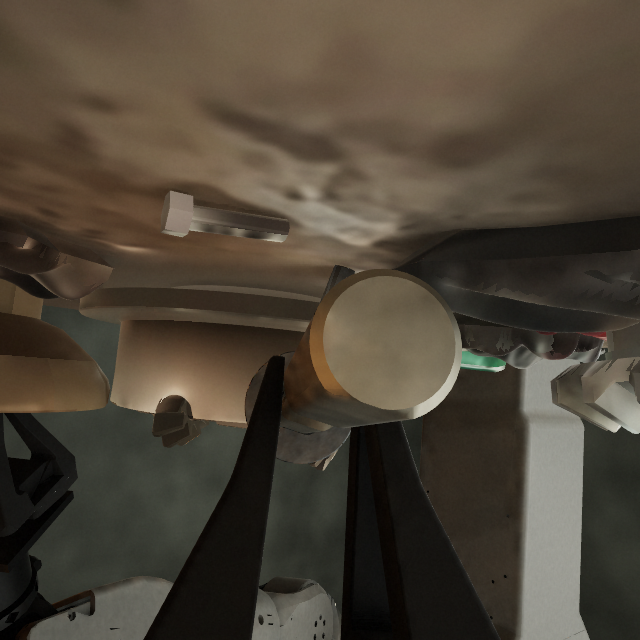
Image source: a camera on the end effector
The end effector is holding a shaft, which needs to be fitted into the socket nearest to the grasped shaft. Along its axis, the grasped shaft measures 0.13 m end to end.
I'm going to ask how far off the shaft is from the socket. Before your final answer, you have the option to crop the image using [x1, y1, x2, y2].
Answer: [210, 330, 370, 490]
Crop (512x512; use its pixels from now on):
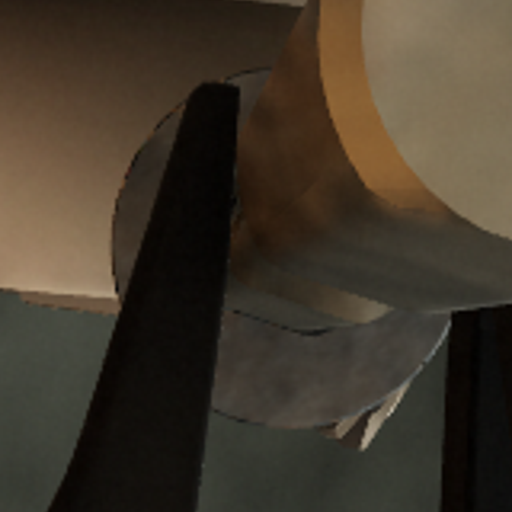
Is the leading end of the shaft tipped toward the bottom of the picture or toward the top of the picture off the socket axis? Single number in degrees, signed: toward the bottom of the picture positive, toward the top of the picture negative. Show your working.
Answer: Leading end at (278, 247)
50 mm back along its center line: (330, 210)
If it were straight, that would be at (233, 280)
The difference has a component of 69.6 px toward the top of the picture
At about 11.77 px/mm, that's 69.6 / 11.77 = 5.9 mm
Its rear end leans asin(5.9 / 50) = 7° that way, so its leading end points toward the bottom of the picture
Answer: 7
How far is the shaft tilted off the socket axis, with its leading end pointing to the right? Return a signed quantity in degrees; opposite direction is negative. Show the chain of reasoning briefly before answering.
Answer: Leading end at (278, 247)
50 mm back along its center line: (330, 210)
If it were straight, that would be at (233, 280)
The difference has a component of 96.2 px to the right
At about 11.59 px/mm, that's 96.2 / 11.59 = 8.3 mm
Its rear end leans asin(8.3 / 50) = 10° that way, so its leading end points to the left
Answer: -10
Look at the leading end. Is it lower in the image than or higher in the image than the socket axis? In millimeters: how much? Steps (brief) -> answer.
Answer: Leading end at (278, 247), socket at (288, 244)
Gap along the axis ≈ 9.7 mm
Pushed straight in, it lands at (284, 242)
Its miss has a component of 2.2 px toward the top of the picture
Scale that way ≈ 8.29 px/mm
Offset = 2.2 / 8.29 = 0.3 mm
Answer: higher, 0.3 mm
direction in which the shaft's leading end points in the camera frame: [-0.13, 0.23, 0.96]
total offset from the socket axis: 0.5 mm
